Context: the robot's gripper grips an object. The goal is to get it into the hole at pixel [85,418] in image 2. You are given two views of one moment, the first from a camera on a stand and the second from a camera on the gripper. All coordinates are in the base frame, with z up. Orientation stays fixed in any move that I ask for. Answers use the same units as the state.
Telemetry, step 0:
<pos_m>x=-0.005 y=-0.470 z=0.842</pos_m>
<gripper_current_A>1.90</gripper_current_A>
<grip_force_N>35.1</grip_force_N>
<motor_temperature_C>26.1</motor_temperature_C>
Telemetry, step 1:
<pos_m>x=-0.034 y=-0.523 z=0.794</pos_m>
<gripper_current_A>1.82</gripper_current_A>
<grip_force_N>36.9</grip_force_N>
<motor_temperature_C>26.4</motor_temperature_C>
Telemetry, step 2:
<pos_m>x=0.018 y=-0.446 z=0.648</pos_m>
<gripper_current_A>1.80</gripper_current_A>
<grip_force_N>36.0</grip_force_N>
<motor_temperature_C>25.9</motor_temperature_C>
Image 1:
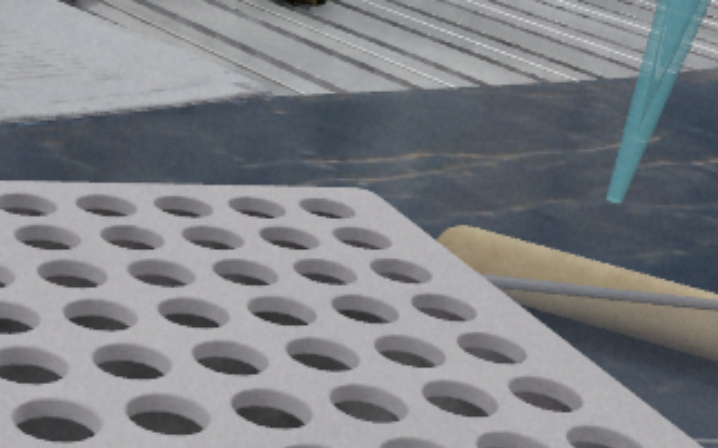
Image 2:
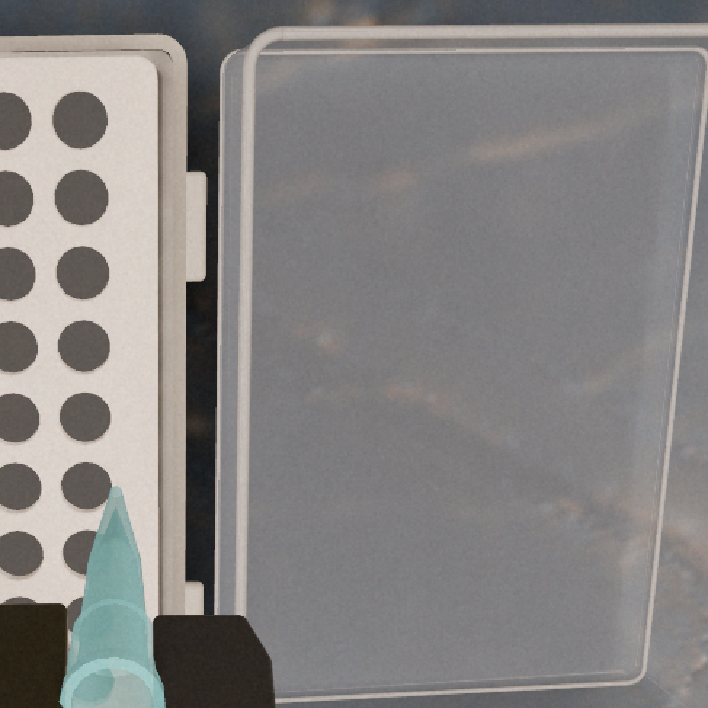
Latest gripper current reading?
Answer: 1.80 A
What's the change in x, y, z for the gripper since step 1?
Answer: x=0.052 y=0.077 z=-0.146
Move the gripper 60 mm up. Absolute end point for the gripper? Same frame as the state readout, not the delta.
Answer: x=0.018 y=-0.446 z=0.708
